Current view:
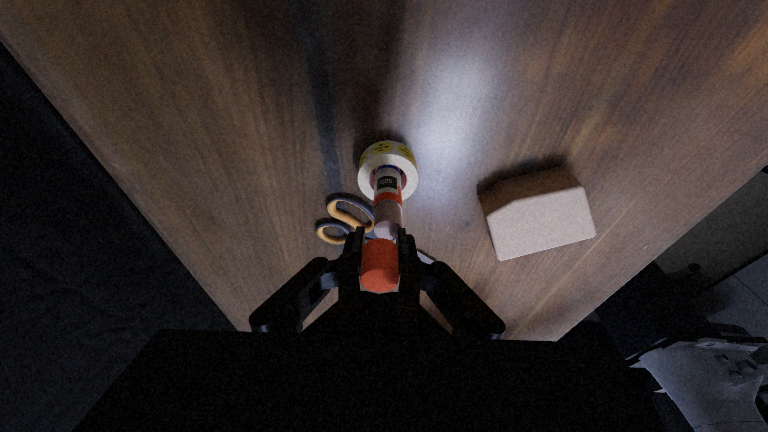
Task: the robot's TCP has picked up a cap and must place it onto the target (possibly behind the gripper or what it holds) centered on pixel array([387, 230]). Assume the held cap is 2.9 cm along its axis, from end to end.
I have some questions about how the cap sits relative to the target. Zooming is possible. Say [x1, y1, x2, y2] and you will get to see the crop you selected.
[320, 220, 420, 320]
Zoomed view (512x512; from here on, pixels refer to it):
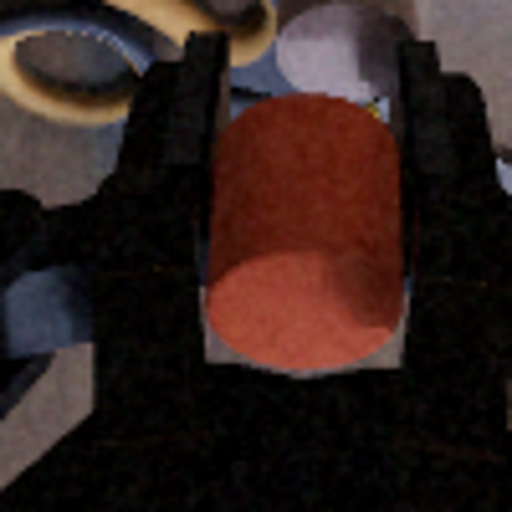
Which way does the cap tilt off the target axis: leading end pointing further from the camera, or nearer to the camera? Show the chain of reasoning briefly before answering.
If it were straight, the cap would be seen about 51° from end-on
It's seen about 46° from end-on
Its back end leans 51 - 46 = 5° nearer to the camera, so its leading end points further from the camera
Final answer: further
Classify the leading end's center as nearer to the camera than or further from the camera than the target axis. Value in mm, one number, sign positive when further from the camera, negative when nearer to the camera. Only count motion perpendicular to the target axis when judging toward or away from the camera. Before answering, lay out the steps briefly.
Leading end at [308, 157], target at [346, 54]
Gap along the axis ≈ 24.6 mm
Pushed straight on, it lands at [311, 39]
Its miss has a component of 13.8 px nearer to the camera
Scale that way ≈ 4.23 px/mm
Offset = 13.8 / 4.23 = 3.3 mm
Final answer: -3.3
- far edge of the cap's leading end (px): [308, 217]
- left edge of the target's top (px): [274, 53]
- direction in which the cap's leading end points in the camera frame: [0.01, -0.63, 0.78]
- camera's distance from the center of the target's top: 22.3 cm
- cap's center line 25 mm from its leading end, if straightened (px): [304, 300]
